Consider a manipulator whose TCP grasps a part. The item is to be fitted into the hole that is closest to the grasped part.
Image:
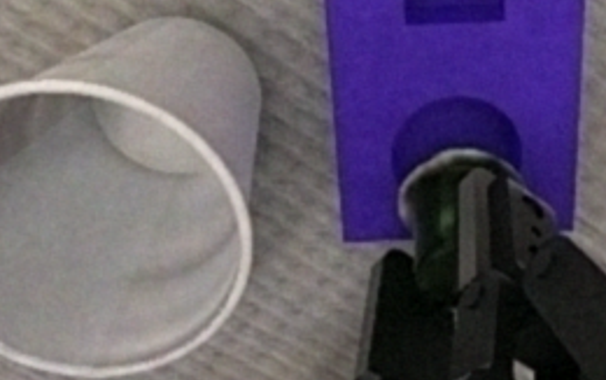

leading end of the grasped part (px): (462, 200)
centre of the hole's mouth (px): (456, 157)
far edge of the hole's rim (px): (466, 213)
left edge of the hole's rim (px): (391, 168)
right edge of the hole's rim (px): (521, 145)
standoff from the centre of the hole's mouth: 13.1 mm
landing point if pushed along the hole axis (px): (458, 176)
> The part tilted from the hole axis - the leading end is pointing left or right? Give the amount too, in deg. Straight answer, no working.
right, 5 degrees
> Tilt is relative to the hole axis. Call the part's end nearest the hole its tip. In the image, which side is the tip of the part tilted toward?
Right
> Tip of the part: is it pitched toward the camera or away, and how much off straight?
Toward, 10°
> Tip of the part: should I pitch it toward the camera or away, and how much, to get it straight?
Away, 10°
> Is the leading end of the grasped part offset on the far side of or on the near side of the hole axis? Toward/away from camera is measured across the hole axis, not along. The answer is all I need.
far side
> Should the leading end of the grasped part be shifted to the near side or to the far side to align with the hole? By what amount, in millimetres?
near side, 6.0 mm
